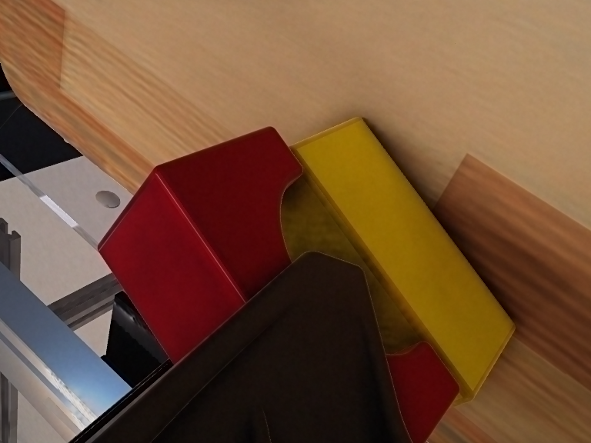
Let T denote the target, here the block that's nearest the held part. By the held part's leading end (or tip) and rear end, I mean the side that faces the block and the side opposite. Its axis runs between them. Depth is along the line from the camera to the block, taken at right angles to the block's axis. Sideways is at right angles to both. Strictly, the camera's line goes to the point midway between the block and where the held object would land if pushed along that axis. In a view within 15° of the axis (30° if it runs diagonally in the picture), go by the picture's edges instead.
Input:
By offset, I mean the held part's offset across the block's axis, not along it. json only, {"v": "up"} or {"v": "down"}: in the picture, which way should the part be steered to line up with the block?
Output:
{"v": "down"}
